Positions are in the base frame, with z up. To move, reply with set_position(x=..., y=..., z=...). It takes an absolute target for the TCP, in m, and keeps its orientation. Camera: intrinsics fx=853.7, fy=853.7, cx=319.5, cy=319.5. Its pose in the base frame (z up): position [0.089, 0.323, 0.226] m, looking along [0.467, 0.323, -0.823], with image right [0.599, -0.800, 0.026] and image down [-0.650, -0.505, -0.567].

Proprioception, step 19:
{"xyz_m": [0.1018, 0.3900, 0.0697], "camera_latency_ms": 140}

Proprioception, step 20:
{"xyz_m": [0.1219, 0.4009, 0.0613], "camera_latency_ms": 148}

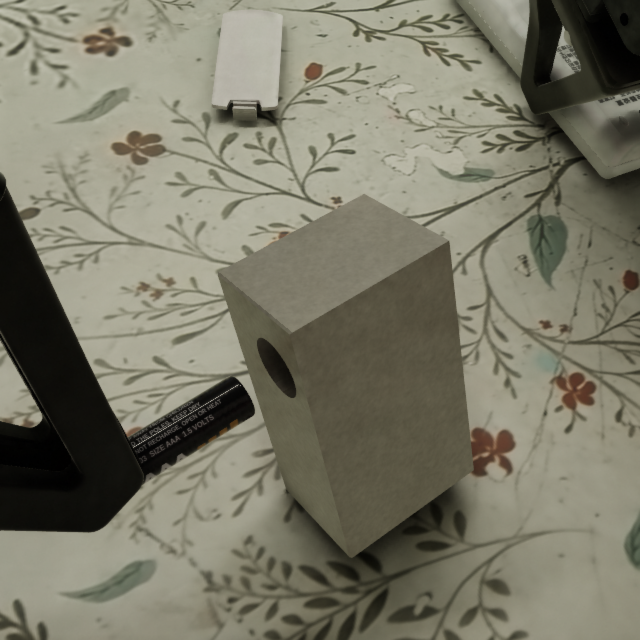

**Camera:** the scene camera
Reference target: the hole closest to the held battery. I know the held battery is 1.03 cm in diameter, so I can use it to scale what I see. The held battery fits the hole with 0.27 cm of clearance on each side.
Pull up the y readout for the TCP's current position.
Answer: 0.4009 m
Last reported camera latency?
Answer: 148 ms
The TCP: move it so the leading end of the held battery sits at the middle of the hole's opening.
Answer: set_position(x=0.1308, y=0.3990, z=0.0627)
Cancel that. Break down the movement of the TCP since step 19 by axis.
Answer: [0.0201, 0.0109, -0.0084]
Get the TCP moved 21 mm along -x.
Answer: set_position(x=0.1009, y=0.4009, z=0.0613)
